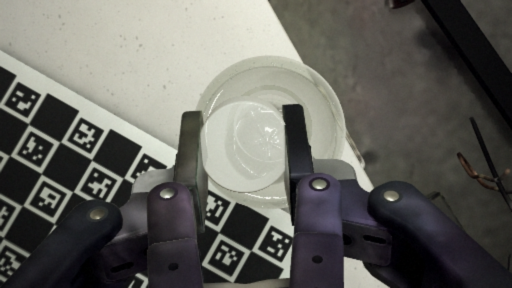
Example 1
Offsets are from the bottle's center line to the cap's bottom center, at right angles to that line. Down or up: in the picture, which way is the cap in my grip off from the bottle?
down
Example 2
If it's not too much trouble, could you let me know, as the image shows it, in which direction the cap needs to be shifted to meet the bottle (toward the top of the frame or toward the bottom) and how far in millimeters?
Toward the top of the frame, 4.7 mm
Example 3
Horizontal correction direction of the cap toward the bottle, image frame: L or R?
R
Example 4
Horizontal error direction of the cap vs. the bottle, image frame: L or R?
L
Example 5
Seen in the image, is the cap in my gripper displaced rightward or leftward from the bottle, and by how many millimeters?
Leftward, 8.4 mm
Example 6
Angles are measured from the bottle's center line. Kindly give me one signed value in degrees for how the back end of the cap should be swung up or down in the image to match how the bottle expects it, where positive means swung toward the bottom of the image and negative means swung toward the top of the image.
-11.1°
